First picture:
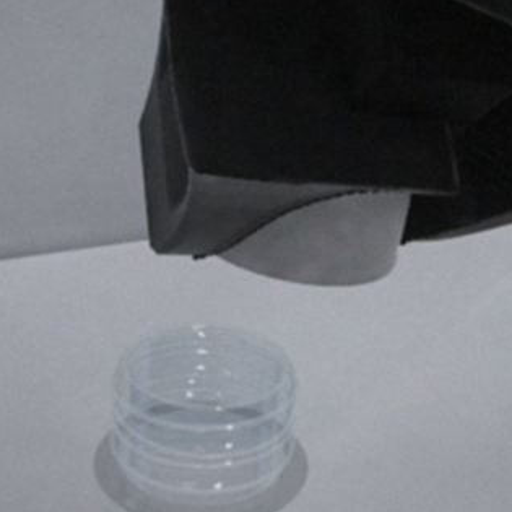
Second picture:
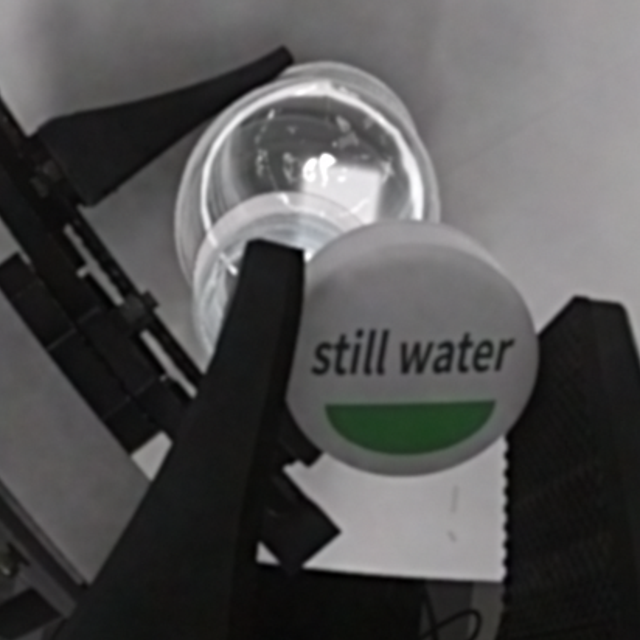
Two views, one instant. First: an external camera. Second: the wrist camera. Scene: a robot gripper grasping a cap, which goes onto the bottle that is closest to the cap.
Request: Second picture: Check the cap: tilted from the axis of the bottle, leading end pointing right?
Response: No
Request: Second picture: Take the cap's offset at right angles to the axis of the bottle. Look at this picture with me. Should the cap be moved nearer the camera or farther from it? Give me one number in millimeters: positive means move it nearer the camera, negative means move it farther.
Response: -4.5 mm
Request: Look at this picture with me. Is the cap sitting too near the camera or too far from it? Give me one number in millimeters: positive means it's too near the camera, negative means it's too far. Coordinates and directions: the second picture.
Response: +4.5 mm
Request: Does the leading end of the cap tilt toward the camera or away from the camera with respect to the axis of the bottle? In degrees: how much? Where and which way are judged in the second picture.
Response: 2 deg toward
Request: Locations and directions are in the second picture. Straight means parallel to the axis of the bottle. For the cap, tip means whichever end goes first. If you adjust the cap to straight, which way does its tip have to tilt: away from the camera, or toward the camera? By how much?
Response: Away from the camera, 2 degrees
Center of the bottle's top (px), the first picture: [206, 360]
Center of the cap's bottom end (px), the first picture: [293, 239]
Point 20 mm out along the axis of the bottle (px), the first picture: [212, 234]
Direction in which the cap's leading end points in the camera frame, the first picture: [-0.20, 0.88, 0.43]
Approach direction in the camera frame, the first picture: [-0.10, 0.88, 0.46]
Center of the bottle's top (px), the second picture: [280, 320]
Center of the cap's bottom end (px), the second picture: [399, 333]
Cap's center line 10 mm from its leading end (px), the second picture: [411, 363]
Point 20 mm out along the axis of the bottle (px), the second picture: [267, 369]
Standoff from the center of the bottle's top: 14.8 mm
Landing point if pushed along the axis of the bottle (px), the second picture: [394, 300]
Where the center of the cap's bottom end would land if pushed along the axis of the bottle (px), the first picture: [286, 326]
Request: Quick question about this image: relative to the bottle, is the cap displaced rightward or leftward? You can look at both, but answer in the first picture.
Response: It's displaced rightward.
